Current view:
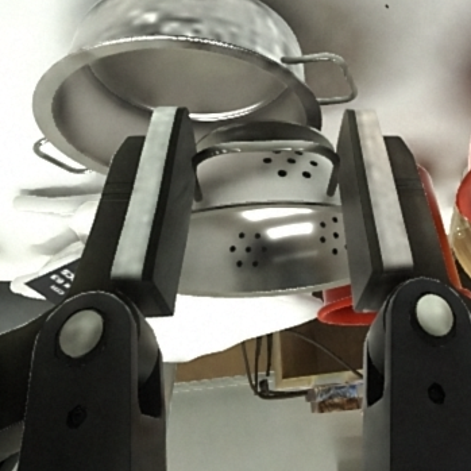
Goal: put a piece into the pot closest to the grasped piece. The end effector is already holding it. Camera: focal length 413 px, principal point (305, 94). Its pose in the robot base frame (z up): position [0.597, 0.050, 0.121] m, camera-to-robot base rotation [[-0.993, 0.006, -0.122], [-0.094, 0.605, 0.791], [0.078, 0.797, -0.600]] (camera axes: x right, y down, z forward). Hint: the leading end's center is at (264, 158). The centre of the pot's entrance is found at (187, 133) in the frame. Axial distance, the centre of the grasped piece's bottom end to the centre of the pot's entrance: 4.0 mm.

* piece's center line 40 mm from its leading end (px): (266, 262)
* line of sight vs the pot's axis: 58 degrees
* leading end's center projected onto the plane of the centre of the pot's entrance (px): (264, 150)
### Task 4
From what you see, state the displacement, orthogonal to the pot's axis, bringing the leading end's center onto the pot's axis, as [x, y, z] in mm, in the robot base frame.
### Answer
[28.5, -13.7, 0.0]
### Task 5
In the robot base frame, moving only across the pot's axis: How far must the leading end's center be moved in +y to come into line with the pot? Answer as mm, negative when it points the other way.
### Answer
-14
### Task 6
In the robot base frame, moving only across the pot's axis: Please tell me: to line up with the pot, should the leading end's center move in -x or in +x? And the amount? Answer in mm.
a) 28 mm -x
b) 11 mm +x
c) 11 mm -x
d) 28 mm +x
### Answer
d
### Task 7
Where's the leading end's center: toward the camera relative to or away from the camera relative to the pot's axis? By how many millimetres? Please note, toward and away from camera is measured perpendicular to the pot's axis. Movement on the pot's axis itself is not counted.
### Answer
away, 12 mm
